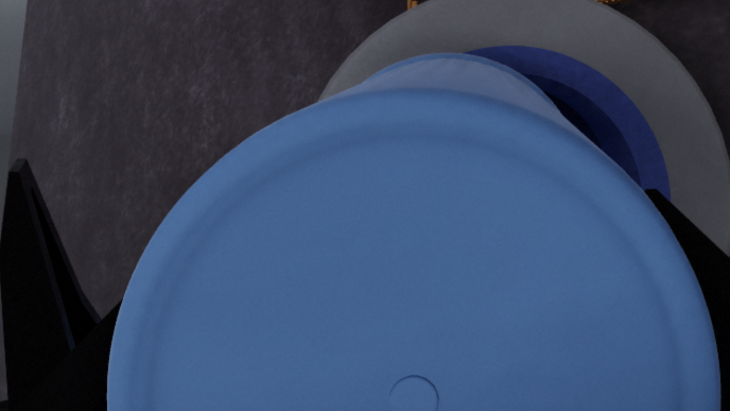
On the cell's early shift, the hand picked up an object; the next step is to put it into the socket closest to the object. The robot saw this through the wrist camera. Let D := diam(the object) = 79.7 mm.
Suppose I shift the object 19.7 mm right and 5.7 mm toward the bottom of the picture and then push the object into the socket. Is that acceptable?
No. Swing the object's back end 3° toward the top of the picture, pivoting on its leading end. Then make that move, and slide it straight in.
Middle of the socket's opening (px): (511, 202)
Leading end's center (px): (447, 188)
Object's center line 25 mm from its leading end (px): (444, 206)
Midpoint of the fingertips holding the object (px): (432, 232)
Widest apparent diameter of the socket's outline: 263 px
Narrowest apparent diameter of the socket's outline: 259 px
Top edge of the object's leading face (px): (447, 53)
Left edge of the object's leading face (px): (313, 188)
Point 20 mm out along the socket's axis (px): (517, 214)
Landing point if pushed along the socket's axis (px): (449, 184)
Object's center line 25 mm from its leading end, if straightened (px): (443, 200)
